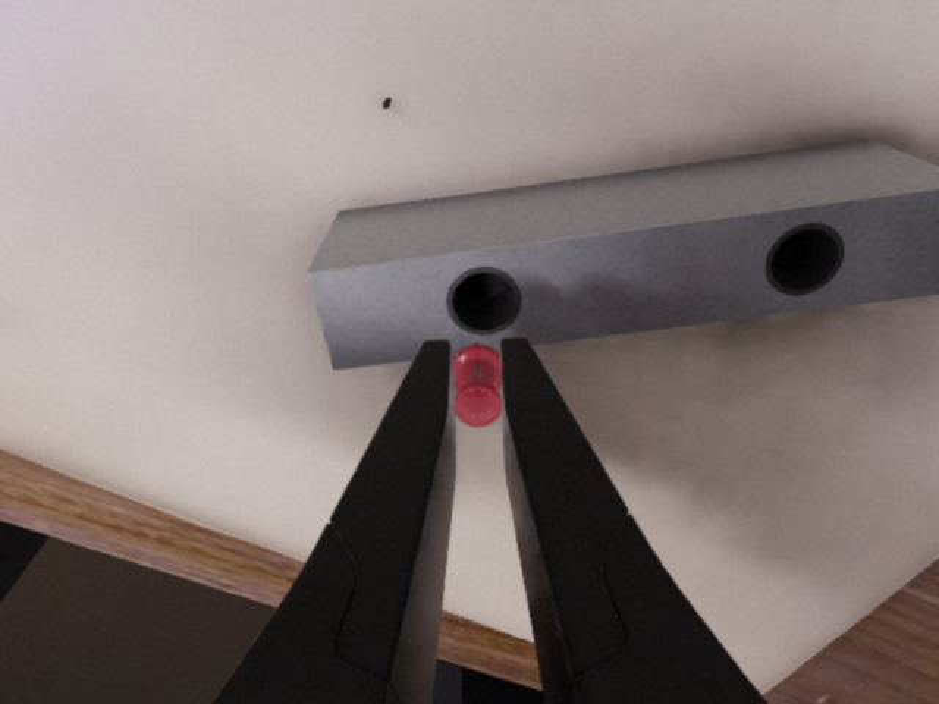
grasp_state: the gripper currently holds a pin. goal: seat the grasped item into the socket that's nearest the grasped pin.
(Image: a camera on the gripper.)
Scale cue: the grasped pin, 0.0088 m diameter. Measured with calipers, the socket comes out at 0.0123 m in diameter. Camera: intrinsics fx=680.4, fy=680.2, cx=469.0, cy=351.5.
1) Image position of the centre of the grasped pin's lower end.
(476, 341)
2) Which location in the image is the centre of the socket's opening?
(484, 301)
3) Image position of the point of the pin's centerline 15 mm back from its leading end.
(477, 378)
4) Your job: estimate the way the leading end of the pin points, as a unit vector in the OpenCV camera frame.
[0.00, -0.40, 0.92]
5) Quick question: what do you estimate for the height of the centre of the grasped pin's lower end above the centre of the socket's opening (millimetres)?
14.7
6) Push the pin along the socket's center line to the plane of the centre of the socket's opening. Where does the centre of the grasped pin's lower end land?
(475, 305)
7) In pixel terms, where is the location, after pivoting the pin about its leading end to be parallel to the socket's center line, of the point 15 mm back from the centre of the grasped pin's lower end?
(478, 386)
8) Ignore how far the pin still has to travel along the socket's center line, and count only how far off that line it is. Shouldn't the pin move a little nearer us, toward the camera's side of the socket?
Yes
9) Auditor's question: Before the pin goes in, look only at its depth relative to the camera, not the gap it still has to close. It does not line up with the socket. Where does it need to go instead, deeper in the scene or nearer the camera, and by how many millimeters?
Nearer the camera, 0.7 mm
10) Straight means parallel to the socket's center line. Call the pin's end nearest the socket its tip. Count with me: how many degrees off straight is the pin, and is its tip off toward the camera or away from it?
5 degrees, away from the camera.
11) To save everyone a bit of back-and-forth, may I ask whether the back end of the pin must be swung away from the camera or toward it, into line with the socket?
Away
